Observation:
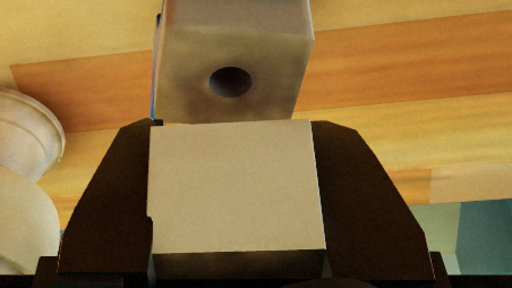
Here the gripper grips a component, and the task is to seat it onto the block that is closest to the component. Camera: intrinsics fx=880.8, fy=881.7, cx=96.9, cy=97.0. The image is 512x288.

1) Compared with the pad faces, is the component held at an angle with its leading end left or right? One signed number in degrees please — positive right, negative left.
0

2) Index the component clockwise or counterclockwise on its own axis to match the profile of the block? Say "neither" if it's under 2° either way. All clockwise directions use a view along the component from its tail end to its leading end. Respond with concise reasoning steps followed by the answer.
Across its leading end, its midline runs from x=158, y=173 to x=309, y=167
Matched to the block, that would run from x=158, y=164 to x=307, y=177
So it's rolled about 11° counterclockwise
Answer: Clockwise

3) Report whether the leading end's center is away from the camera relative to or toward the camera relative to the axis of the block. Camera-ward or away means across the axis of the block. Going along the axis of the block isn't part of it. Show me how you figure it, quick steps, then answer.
Leading end at x=232, y=170, block at x=230, y=82
Gap along the axis ≈ 20.3 mm
Pushed straight on, it lands at x=229, y=97
Its miss has a component of 14.2 px away from the camera
Scale that way ≈ 3.32 px/mm
Offset = 14.2 / 3.32 = 4.3 mm
Answer: Away

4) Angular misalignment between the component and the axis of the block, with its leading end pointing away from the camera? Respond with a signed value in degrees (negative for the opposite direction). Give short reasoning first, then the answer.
Leading end at x=232, y=170
20 mm back along its center line: x=236, y=256
If it were straight, that would be at x=236, y=256
The difference has a component of 0.2 px away from the camera
At about 3.13 px/mm, that's 0.2 / 3.13 = 0.1 mm
Its tail end leans asin(0.1 / 20) = 0° that way
Answer: 0
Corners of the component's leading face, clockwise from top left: x=150, y=125, x=310, y=117, x=308, y=211, x=165, y=216
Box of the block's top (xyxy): [152, 24, 317, 134]
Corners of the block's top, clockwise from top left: x=164, y=24, x=317, y=36, x=288, y=134, x=152, y=123
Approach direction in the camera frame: [0.07, -0.72, 0.69]
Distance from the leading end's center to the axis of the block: 4.3 mm
